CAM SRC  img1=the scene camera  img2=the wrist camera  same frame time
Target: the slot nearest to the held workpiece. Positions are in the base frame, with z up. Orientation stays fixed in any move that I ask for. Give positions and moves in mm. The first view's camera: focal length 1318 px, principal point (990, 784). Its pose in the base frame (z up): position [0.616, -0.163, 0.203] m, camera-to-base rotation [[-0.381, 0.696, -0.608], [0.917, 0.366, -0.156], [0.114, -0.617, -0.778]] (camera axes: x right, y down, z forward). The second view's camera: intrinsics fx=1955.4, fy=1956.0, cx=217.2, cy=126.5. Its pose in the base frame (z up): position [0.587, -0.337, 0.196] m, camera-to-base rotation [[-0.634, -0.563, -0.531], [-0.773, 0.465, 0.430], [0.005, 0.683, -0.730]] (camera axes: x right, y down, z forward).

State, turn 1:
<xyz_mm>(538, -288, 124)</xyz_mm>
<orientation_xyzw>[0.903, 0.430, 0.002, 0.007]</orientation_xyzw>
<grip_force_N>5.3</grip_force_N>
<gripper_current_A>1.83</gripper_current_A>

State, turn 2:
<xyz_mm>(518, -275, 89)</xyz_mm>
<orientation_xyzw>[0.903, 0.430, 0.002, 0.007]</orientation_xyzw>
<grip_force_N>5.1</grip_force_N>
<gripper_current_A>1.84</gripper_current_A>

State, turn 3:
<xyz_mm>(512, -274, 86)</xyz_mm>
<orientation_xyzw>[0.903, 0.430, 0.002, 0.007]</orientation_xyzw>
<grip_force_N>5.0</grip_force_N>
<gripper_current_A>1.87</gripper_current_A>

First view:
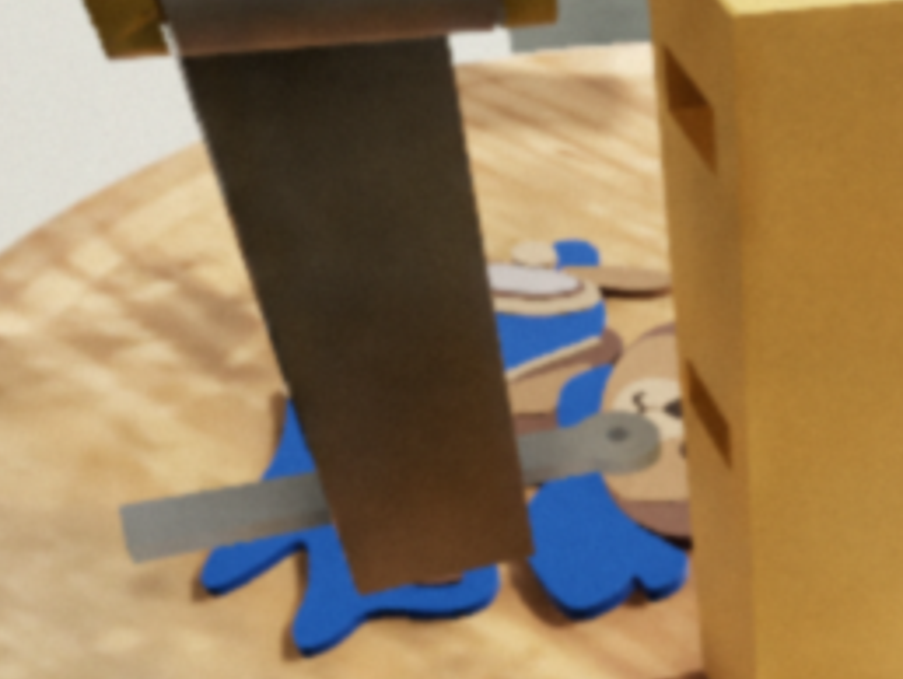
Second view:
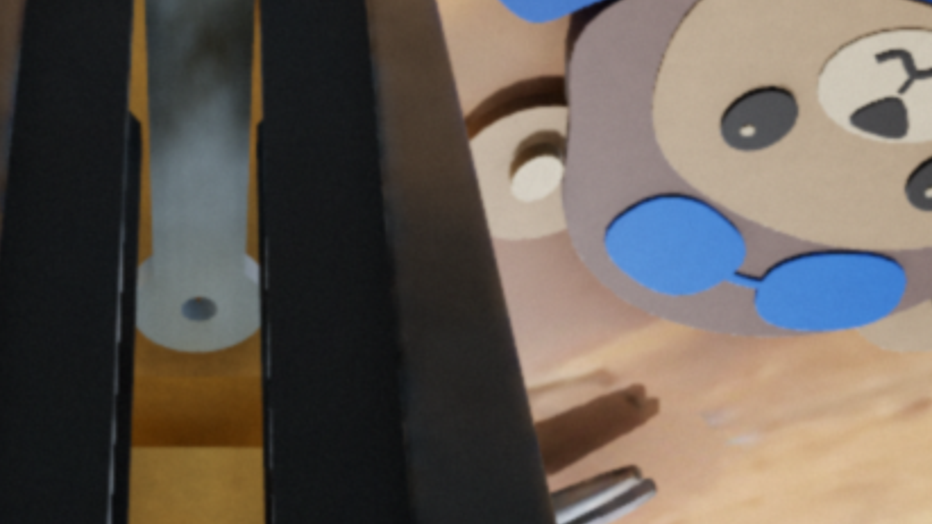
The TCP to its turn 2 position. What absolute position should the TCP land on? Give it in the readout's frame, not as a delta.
(518, -275, 89)

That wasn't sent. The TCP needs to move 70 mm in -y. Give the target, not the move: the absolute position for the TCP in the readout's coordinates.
(512, -344, 86)
